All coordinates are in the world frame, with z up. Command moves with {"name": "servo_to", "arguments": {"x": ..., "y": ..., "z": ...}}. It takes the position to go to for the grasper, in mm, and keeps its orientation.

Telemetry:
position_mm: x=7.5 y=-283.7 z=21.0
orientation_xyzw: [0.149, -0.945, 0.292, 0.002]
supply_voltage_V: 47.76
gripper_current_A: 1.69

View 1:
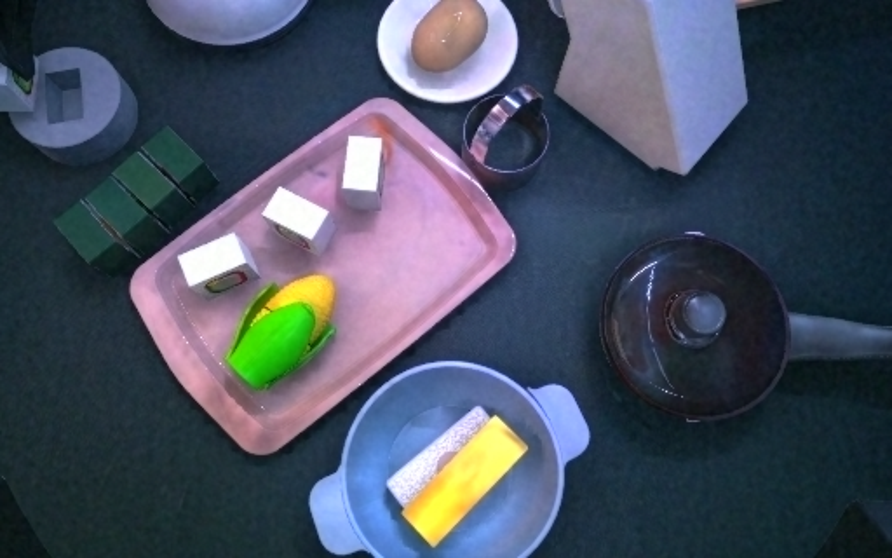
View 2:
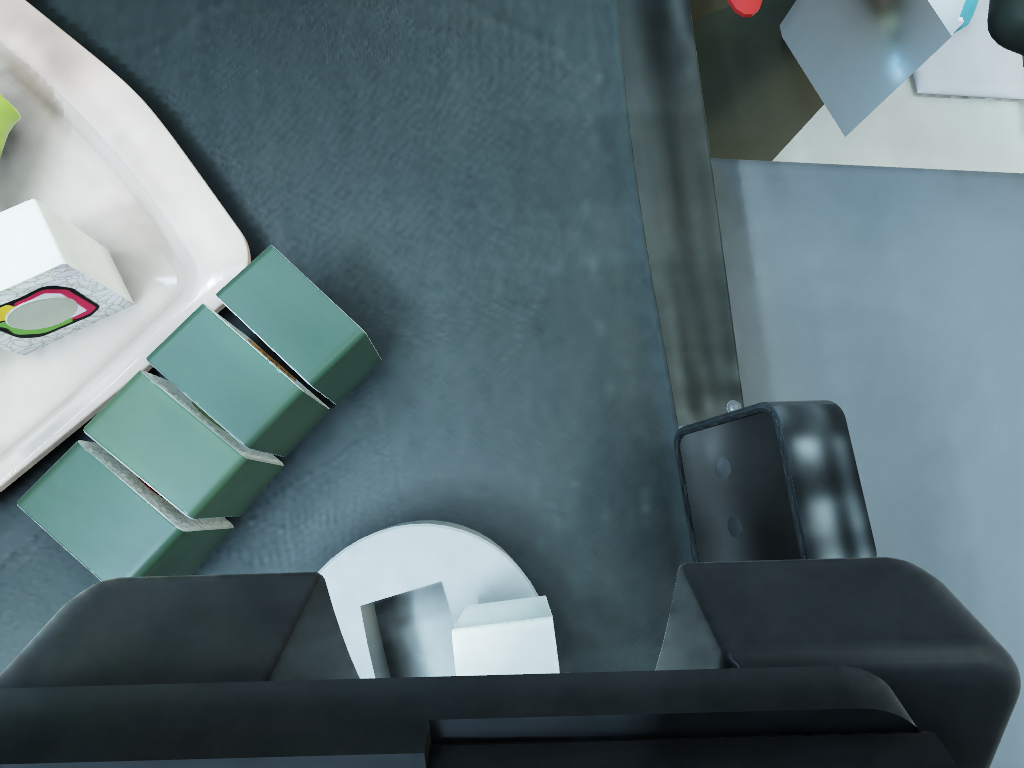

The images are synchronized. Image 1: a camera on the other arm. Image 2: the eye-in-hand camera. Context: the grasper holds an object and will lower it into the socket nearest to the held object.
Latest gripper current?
1.69 A
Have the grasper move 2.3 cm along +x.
{"name": "servo_to", "arguments": {"x": 30.5, "y": -283.7, "z": 21.0}}
